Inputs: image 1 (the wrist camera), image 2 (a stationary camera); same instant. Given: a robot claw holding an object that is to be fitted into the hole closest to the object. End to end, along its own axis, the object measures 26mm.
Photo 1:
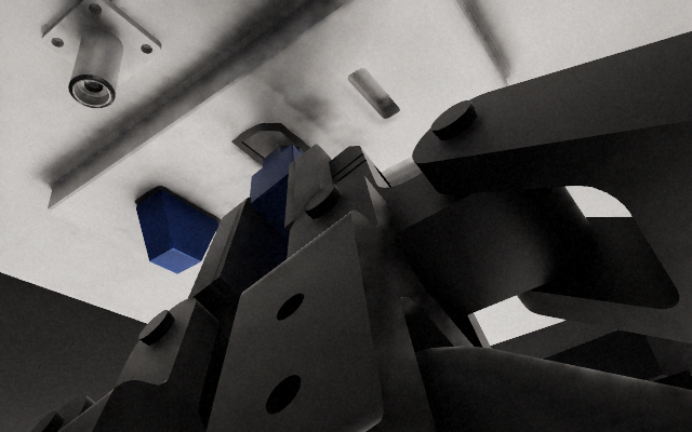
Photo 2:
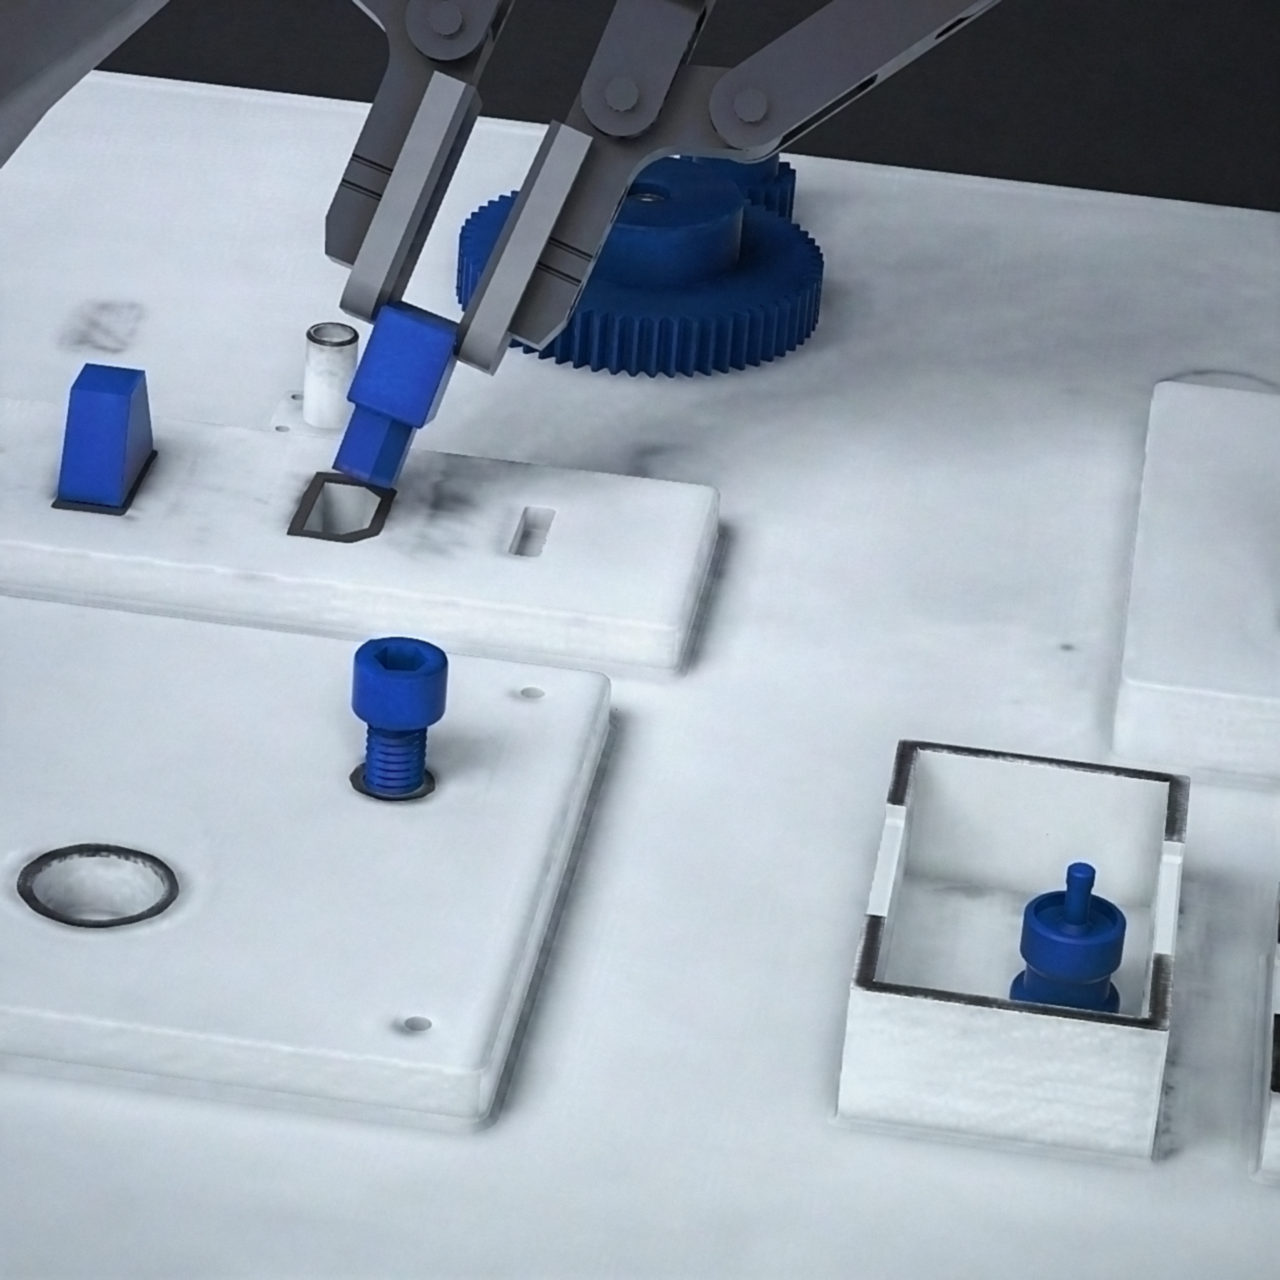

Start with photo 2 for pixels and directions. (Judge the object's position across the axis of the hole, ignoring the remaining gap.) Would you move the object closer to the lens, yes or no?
No
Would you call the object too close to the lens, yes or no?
Yes
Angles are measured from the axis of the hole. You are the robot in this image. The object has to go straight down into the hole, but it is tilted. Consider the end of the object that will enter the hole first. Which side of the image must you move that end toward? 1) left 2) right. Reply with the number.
2
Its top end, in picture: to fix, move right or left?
left
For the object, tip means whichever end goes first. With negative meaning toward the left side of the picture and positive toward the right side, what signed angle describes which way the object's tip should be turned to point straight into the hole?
+18°
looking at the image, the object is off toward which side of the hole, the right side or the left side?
the right side
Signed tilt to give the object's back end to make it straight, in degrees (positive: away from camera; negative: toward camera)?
-19°
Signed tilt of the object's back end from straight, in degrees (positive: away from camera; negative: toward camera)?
+19°
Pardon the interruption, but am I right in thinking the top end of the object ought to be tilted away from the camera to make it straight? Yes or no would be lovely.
No
